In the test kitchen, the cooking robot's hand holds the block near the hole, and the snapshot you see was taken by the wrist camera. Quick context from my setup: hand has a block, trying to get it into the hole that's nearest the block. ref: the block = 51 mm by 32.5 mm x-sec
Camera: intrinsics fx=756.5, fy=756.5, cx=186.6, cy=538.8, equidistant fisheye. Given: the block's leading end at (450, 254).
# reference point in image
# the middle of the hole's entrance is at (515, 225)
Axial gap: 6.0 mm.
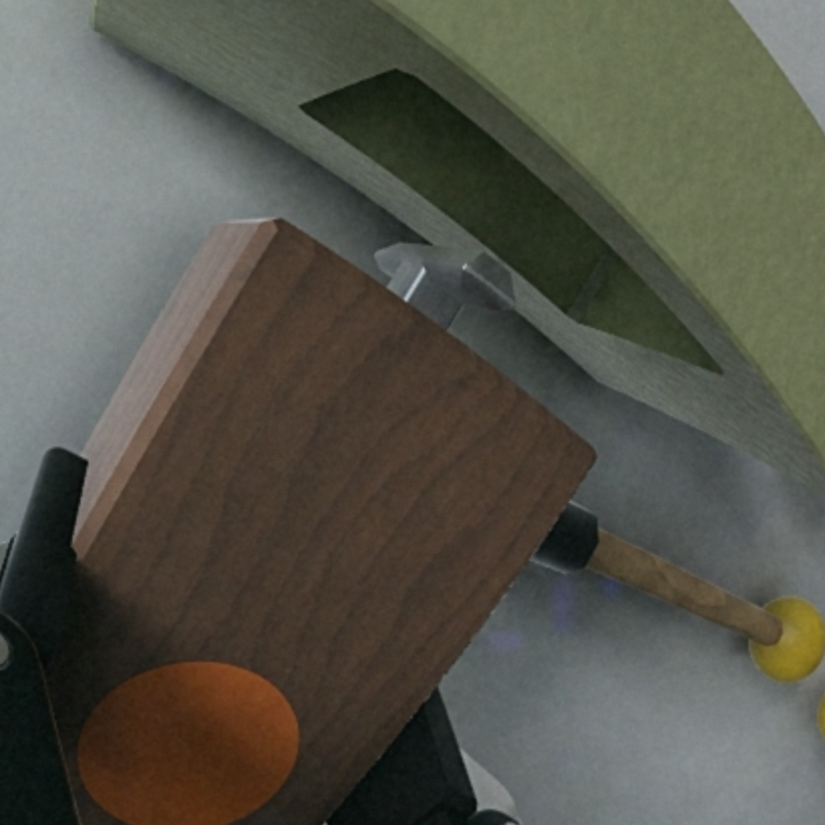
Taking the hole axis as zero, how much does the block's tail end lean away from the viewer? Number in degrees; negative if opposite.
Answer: -1
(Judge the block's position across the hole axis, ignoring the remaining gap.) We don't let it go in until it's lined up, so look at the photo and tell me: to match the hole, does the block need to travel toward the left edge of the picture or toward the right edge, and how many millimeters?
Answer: Toward the right edge, 4.9 mm
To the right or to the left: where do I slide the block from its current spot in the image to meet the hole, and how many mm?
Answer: To the right, 4.9 mm
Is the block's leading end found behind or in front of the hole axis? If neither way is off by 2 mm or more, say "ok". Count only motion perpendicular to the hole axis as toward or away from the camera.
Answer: behind
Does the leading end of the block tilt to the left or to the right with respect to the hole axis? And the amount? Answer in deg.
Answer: 0 degrees
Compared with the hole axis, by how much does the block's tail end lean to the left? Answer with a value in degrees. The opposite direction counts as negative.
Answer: 0
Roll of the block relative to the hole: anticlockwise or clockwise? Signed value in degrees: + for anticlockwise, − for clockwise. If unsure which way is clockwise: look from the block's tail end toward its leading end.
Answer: 2
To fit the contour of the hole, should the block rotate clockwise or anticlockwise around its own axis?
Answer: clockwise
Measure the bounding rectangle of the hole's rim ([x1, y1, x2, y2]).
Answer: [294, 65, 730, 379]
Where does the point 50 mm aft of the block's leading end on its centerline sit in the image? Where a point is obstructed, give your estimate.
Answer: (247, 575)
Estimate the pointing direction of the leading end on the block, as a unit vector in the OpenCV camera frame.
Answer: [0.50, -0.82, -0.28]
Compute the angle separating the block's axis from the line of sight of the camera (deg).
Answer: 78 degrees
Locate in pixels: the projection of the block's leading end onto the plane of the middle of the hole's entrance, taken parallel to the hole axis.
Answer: (473, 217)
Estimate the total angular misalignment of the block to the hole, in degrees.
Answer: 1 degree
